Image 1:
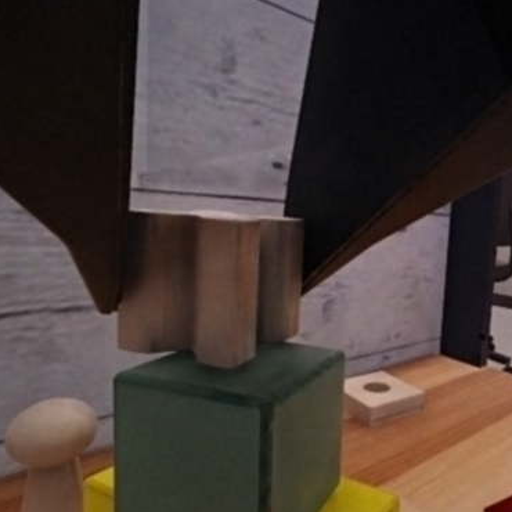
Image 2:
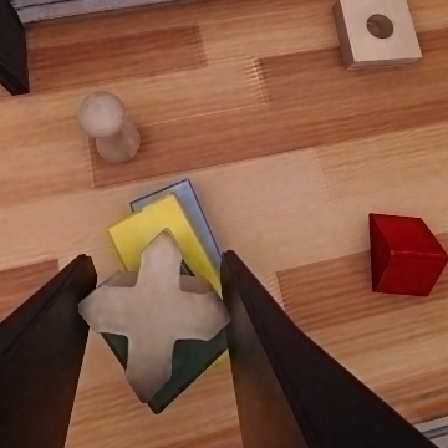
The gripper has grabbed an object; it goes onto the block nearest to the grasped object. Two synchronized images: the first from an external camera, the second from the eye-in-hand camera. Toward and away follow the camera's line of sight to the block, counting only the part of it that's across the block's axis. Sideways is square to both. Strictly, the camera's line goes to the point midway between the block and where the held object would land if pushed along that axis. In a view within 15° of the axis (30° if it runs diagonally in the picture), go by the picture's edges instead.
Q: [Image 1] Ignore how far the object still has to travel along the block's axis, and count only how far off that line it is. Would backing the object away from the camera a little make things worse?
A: Yes

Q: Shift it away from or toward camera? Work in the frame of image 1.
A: Toward
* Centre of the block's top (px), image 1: (244, 359)
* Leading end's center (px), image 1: (217, 341)
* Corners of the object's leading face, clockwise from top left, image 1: (112, 350), (206, 318), (301, 333), (231, 371)
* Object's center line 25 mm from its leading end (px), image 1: (220, 214)
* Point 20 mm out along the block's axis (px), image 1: (247, 250)
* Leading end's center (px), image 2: (159, 290)
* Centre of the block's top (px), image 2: (166, 330)
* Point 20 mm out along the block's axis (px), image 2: (165, 354)
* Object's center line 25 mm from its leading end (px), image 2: (154, 312)
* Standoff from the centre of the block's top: 0.0009 m
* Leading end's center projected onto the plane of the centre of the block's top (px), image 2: (159, 289)
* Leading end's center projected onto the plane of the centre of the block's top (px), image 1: (217, 345)

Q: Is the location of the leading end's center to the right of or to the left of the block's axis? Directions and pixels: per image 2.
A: Left

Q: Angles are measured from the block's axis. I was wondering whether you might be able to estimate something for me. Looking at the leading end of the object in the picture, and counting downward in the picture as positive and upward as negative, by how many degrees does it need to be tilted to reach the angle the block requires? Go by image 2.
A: +2°

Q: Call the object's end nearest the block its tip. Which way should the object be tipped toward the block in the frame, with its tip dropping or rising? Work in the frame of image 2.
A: dropping
